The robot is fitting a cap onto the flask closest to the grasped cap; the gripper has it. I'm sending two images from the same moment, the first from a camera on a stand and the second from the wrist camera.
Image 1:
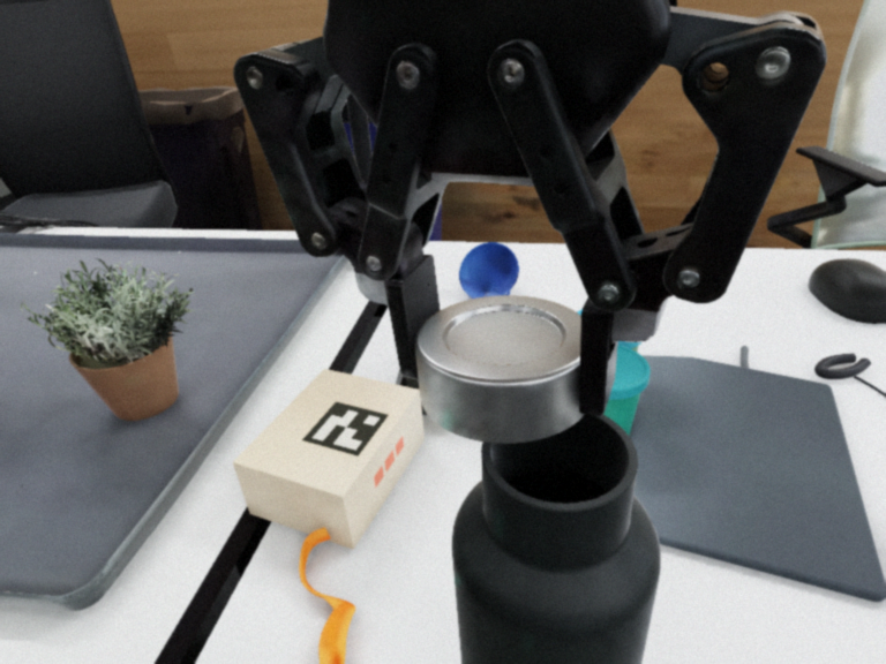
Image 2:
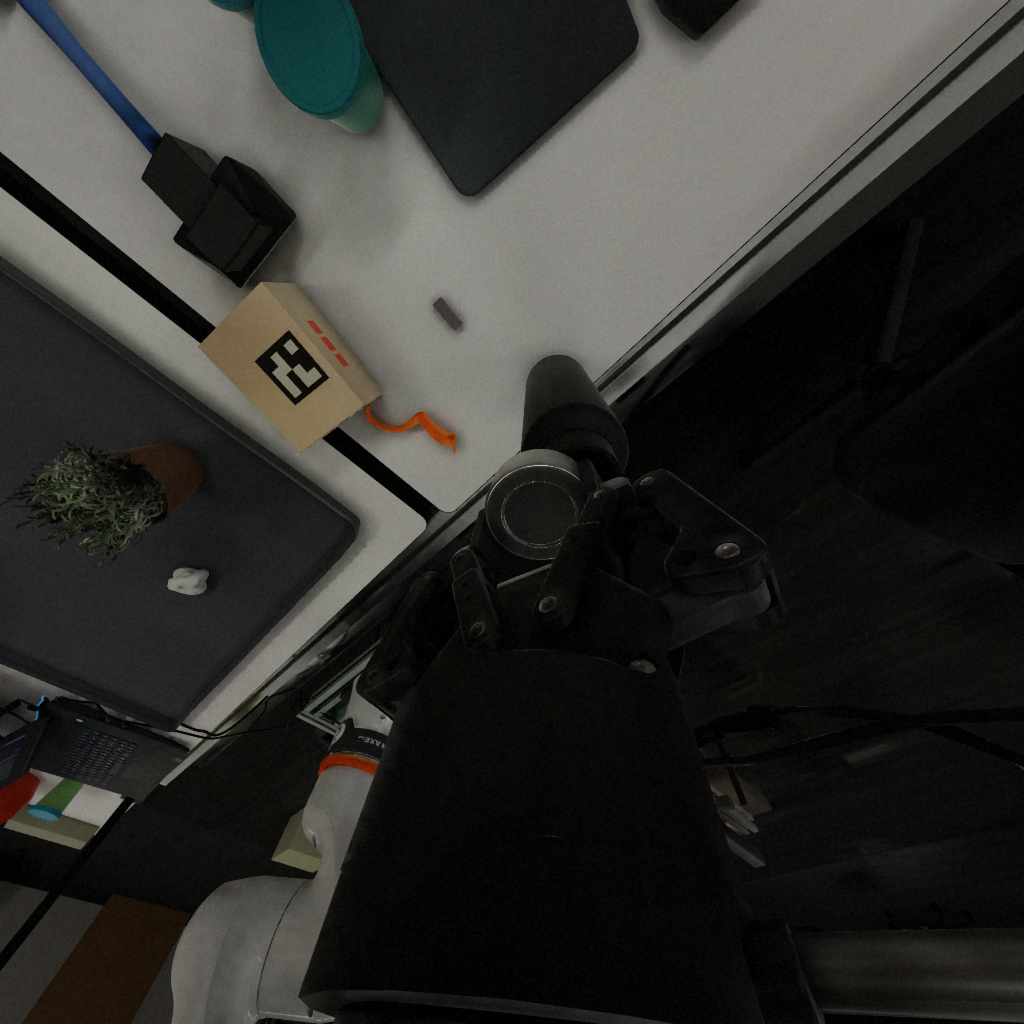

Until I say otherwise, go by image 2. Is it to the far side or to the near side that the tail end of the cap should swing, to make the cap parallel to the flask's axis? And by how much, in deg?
far side, 2 degrees
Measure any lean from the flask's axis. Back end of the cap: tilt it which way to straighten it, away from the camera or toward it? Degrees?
Away from the camera, 2°
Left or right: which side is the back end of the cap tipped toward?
Left
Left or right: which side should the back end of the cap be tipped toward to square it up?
Right
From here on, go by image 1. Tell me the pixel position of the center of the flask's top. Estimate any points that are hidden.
[558, 450]
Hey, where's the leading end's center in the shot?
[505, 389]
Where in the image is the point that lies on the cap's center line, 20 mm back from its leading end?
[503, 337]
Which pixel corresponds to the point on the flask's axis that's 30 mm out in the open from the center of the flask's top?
[562, 373]
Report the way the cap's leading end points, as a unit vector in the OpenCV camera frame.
[0.07, 0.87, 0.48]
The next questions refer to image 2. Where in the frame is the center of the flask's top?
[581, 484]
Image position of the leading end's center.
[540, 497]
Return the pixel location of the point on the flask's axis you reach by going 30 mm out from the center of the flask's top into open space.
[587, 511]
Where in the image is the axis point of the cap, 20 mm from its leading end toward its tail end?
[539, 514]
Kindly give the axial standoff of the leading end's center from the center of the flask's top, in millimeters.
11.1 mm
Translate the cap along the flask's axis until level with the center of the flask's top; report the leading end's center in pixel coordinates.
[540, 488]
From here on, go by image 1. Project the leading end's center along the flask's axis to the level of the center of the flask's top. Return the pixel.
[505, 415]
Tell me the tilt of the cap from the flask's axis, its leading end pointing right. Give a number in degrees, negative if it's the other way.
+1
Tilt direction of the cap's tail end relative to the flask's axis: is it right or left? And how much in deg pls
left, 1 degree
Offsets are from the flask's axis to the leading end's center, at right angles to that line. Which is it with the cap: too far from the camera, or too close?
Too far from the camera, 15.7 mm.
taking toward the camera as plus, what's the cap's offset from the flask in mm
-15.7 mm
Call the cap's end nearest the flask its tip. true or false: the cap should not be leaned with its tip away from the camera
false
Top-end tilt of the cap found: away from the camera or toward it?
The top end is tilted 4° away from the camera.
